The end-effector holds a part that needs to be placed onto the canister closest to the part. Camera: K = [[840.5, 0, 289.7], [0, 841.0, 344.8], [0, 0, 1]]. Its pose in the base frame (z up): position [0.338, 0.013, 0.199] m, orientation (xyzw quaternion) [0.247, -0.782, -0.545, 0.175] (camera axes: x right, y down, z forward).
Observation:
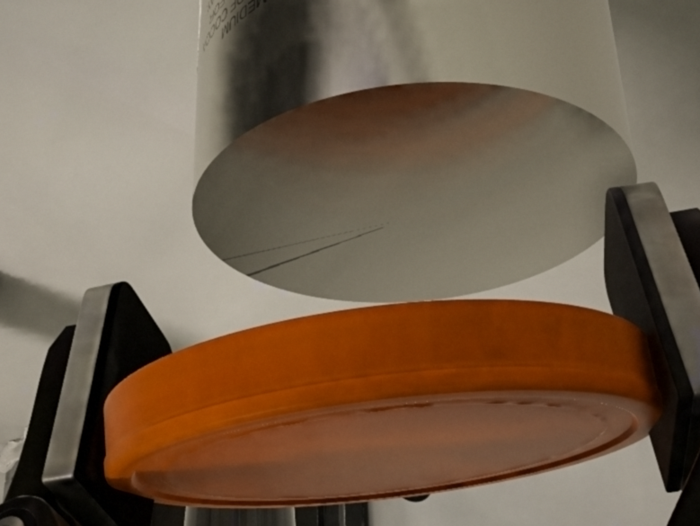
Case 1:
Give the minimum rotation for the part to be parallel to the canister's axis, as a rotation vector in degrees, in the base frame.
[-2, 5, 0]
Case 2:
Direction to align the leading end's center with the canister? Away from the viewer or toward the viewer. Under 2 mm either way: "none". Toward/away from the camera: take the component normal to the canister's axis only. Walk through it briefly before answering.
Leading end at [371, 397], canister at [407, 218]
Gap along the axis ≈ 33.9 mm
Pushed straight on, it lands at [363, 193]
Its miss has a component of 27.9 px toward the viewer
Scale that way ≈ 3.02 px/mm
Offset = 27.9 / 3.02 = 9.2 mm
Final answer: Away
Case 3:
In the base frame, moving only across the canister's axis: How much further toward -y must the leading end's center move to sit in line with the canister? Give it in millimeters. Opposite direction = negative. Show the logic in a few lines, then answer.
Move to the right ≈ 7.0 mm, along [-0.73, -0.68, 0.00]
Move away from the viewer ≈ 9.2 mm, along [-0.68, 0.73, 0.00]
y: 7.0 × -0.68 + 9.2 × 0.73 = 2.0 mm
Final answer: -2.0
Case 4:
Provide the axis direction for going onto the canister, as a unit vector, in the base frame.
[0.00, 0.00, -1.00]
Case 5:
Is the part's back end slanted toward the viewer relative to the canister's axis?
No
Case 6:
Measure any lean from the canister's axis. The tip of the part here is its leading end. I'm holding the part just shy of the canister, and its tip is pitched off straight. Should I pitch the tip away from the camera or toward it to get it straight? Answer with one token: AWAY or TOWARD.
AWAY
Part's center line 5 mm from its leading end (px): [375, 431]
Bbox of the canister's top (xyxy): [190, 82, 637, 302]
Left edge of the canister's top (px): [196, 232]
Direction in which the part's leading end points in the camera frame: [-0.09, -0.94, 0.32]
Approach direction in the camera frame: [0.00, -0.94, 0.34]
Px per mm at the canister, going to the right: 6.0
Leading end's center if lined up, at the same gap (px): [418, 412]
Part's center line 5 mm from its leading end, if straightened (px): [372, 431]
